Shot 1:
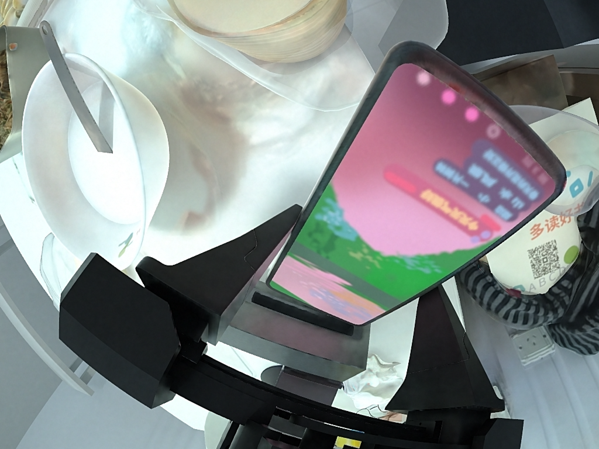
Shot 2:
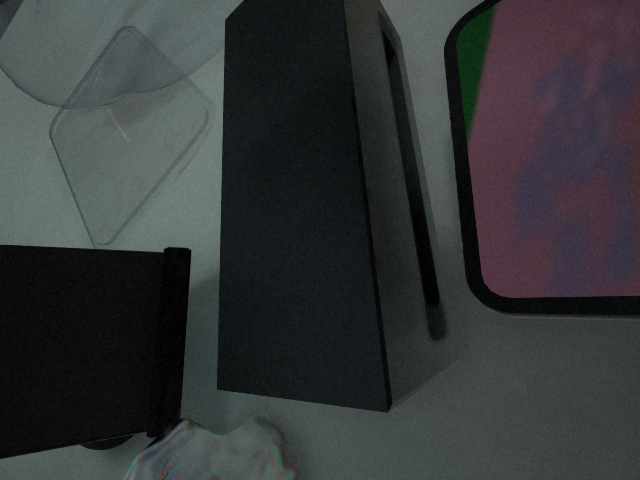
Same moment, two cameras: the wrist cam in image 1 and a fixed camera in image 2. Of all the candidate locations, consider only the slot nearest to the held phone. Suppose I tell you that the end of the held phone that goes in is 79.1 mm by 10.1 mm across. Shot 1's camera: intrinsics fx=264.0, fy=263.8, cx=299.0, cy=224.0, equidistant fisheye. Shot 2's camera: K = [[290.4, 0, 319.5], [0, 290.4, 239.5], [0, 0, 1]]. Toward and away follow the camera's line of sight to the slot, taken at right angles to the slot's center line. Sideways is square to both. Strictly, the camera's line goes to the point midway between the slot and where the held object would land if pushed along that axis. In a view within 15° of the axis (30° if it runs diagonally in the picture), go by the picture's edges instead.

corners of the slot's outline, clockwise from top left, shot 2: (381, 27), (396, 52), (440, 307), (426, 307)
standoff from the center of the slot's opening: 11 mm
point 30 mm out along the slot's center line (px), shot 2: (545, 103)
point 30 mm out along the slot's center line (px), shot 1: (318, 294)
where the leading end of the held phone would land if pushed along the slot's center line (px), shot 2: (417, 174)
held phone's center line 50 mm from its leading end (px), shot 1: (347, 275)

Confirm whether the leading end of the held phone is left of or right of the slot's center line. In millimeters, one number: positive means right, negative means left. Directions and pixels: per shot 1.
2

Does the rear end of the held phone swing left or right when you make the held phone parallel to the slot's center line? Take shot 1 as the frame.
left

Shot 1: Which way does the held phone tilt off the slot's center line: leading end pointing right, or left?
left
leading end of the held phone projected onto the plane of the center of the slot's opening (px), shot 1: (310, 309)
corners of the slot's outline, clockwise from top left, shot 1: (255, 289), (354, 324), (352, 336), (250, 301)
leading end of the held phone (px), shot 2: (457, 160)
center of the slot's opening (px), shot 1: (304, 314)

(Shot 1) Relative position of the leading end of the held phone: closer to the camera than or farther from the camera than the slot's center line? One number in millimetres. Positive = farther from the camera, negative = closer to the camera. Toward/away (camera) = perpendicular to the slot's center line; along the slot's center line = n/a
6

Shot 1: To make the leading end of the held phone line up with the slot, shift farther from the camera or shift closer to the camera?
closer

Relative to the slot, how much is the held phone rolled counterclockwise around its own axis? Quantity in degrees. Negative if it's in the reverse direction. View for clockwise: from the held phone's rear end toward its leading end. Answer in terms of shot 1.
-3

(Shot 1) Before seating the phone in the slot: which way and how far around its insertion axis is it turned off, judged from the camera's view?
clockwise 3°

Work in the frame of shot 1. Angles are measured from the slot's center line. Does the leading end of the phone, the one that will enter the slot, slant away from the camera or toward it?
away

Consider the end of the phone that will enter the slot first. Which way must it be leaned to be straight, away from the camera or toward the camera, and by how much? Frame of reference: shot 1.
Toward the camera, 6°
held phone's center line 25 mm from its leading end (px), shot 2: (585, 117)
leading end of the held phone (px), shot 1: (314, 303)
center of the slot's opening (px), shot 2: (408, 156)
